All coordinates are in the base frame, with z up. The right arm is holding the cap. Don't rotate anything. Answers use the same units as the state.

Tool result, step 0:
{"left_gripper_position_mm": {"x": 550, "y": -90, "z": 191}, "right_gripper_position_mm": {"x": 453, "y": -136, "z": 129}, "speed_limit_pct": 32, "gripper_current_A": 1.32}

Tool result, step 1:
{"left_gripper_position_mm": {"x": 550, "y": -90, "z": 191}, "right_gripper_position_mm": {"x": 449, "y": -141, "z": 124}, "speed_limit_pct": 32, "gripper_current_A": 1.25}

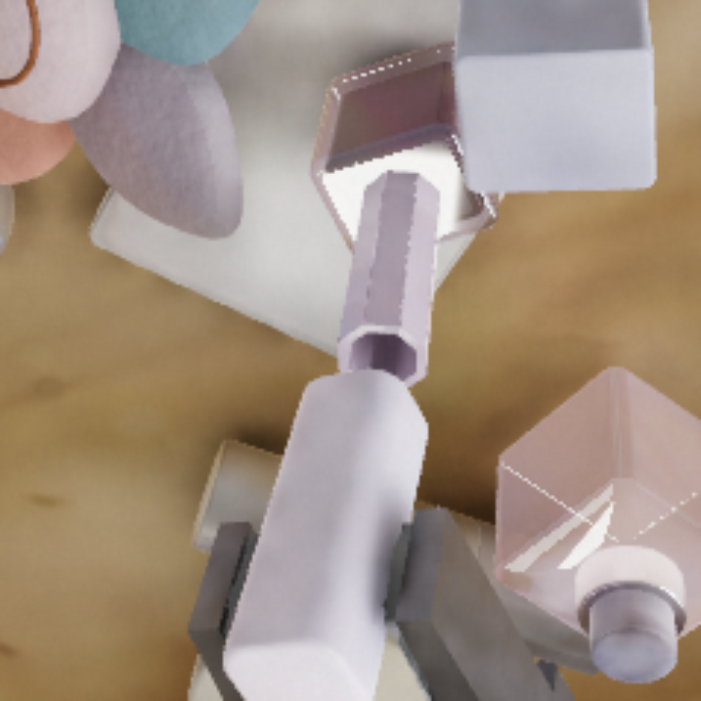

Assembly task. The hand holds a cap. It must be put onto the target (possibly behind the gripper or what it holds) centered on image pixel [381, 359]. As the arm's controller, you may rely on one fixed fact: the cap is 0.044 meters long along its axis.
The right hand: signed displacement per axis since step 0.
{"x": -4, "y": -5, "z": -5}
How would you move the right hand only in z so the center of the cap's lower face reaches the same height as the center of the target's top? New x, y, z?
{"x": 449, "y": -141, "z": 109}
